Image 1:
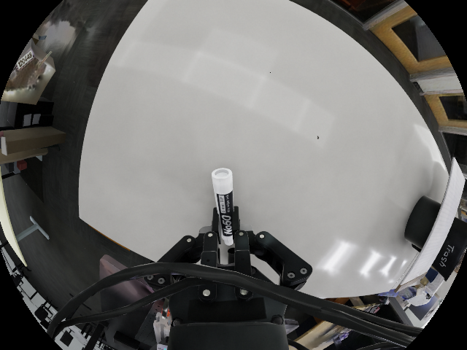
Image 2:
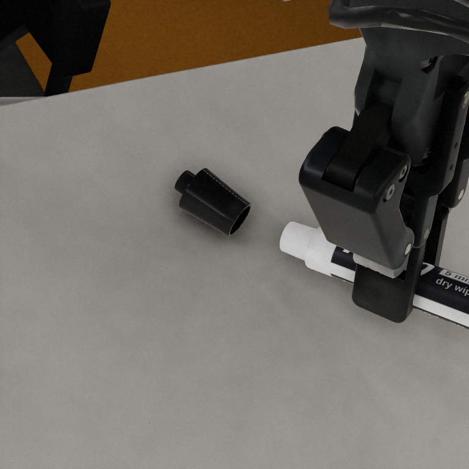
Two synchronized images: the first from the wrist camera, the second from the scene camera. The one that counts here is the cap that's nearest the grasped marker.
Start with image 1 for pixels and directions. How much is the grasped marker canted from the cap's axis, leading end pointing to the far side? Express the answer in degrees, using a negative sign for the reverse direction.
19

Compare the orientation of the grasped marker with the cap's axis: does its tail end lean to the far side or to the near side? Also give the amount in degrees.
near side, 19°
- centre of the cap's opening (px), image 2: (240, 220)

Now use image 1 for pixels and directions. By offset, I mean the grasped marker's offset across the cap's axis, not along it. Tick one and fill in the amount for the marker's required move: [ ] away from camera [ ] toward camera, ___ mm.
Away from camera, 3.1 mm

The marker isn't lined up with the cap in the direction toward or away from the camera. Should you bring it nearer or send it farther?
Farther
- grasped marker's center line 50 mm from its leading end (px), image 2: (404, 279)
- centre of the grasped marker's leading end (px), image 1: (229, 241)
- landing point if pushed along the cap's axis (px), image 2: (248, 209)
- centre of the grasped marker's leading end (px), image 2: (287, 236)
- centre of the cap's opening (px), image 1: (233, 250)
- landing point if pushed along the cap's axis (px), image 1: (230, 252)
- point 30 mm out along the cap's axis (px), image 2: (303, 264)
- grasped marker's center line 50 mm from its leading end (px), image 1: (226, 215)

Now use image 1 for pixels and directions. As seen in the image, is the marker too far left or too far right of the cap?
Too far left

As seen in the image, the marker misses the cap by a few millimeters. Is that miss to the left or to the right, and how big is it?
To the left, 4.3 mm

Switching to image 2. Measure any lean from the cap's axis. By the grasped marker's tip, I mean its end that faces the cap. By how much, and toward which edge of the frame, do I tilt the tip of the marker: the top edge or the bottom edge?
13° toward the top edge

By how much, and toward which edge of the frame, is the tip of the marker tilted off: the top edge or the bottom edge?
13° toward the bottom edge
